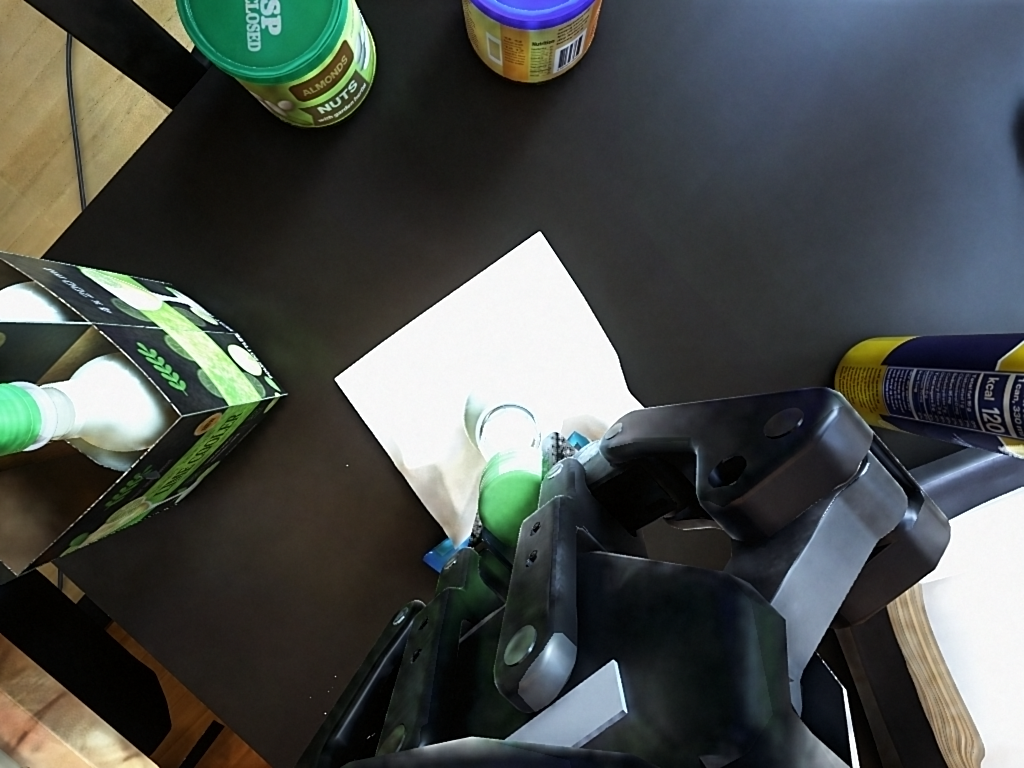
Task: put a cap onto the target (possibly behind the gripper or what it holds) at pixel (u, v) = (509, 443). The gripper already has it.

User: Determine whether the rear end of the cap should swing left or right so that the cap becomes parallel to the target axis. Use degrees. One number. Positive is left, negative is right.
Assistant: +1
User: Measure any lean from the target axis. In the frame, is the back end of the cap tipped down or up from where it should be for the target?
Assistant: down
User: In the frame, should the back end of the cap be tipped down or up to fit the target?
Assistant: up
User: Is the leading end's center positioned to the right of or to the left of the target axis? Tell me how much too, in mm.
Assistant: Right, 4 mm
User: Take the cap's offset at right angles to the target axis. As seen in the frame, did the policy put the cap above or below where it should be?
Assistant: Below
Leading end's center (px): x=520, y=483
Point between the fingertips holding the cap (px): x=538, y=482
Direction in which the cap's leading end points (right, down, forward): [0.01, -0.25, 0.97]
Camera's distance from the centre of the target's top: 16.5 cm
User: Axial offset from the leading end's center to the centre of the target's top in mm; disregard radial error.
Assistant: Can't tell exactly from nearly end-on: about 2 to 19 mm. A look from the side would help.
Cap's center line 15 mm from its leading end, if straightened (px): x=520, y=497
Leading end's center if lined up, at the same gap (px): x=508, y=449
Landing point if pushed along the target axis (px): x=520, y=475
